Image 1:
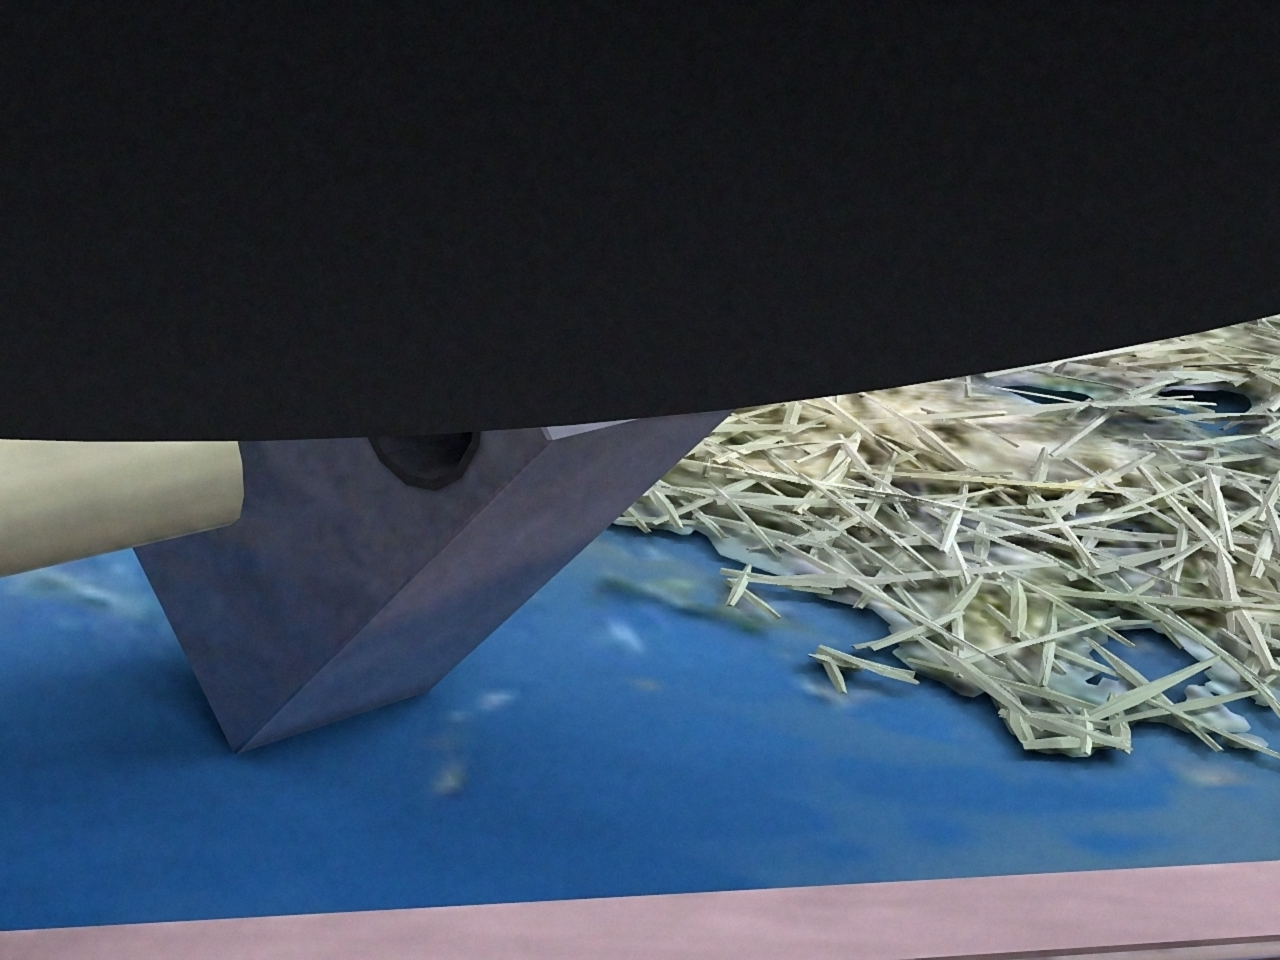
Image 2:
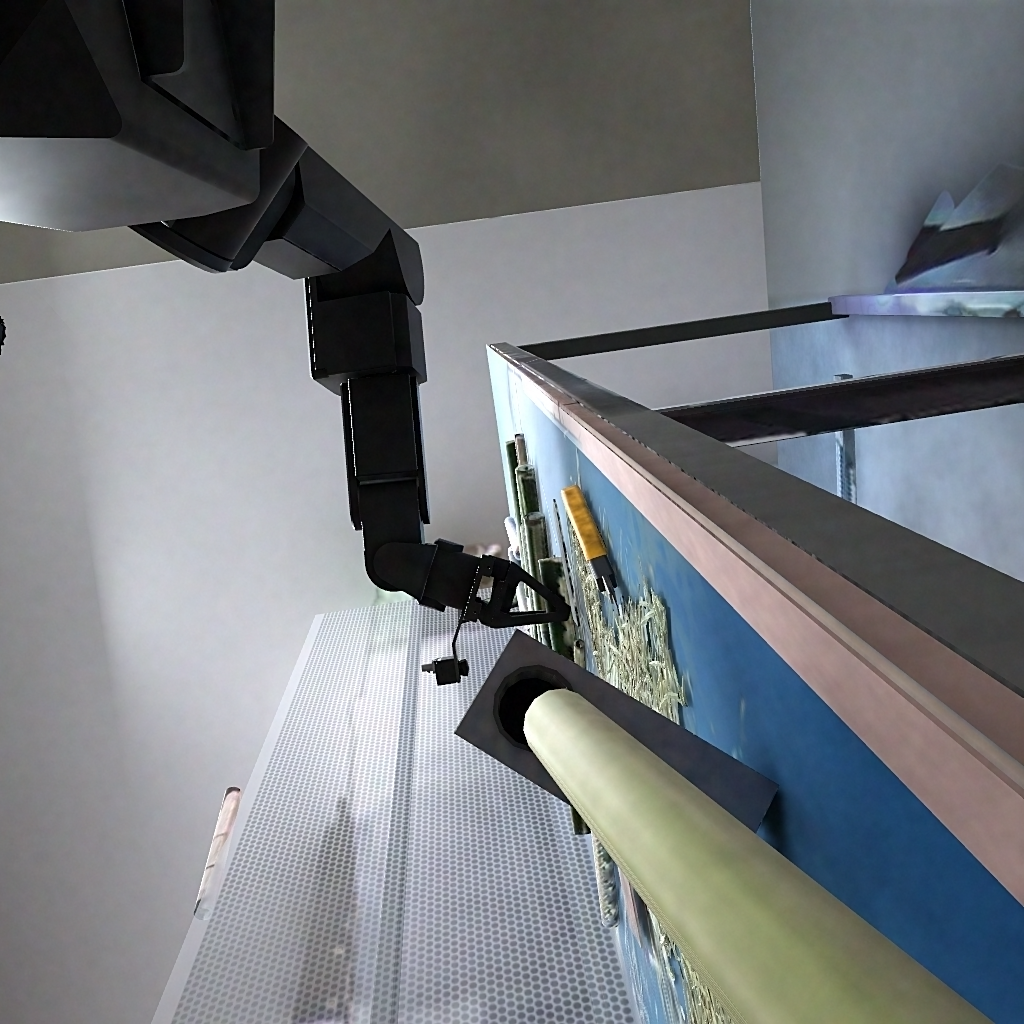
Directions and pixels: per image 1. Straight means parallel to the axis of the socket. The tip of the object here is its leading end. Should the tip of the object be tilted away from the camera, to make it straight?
Yes

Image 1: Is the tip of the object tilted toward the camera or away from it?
toward

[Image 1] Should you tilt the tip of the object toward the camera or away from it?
away

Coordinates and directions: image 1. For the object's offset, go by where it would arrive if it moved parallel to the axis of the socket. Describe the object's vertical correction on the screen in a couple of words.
Move it up

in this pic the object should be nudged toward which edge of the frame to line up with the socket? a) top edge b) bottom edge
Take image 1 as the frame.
a

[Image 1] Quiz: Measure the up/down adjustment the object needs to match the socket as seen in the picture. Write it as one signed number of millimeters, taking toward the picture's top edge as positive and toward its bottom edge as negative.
+1 mm

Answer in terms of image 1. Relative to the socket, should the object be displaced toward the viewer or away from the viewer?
Toward the viewer
